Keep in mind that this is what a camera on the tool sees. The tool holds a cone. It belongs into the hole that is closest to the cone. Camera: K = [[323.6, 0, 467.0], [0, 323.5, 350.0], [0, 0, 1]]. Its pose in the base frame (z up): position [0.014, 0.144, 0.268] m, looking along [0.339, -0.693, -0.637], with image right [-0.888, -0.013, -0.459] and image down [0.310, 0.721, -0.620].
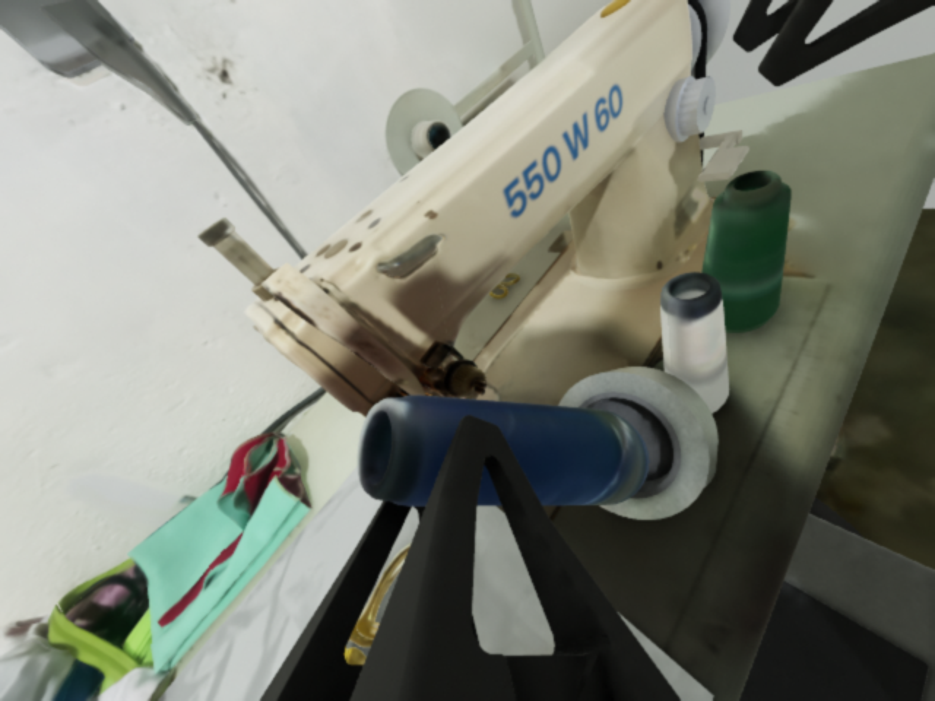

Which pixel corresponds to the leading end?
(608, 455)
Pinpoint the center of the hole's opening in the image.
(619, 444)
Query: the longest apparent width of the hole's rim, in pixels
107 px
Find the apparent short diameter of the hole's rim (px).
86 px
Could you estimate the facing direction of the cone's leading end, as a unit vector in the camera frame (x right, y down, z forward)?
[0.77, 0.21, 0.60]
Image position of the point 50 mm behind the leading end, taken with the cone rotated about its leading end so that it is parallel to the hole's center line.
(571, 483)
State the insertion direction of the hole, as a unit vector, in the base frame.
[-0.36, -0.55, -0.75]
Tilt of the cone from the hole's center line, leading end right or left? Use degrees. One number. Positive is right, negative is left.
+10
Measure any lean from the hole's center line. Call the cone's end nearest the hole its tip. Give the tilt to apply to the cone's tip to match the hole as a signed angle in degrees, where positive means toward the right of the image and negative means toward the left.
-10°
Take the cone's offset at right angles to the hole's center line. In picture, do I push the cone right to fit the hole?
Yes
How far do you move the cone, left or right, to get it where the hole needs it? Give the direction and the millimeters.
4 mm right
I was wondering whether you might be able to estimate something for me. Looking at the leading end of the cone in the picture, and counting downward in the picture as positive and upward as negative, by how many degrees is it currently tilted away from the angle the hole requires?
+14°
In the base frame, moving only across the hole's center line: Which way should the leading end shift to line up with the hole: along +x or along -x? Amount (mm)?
-x, 5 mm
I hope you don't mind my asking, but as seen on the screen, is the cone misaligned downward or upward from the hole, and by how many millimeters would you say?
Downward, 6 mm
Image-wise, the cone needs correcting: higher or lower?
Higher
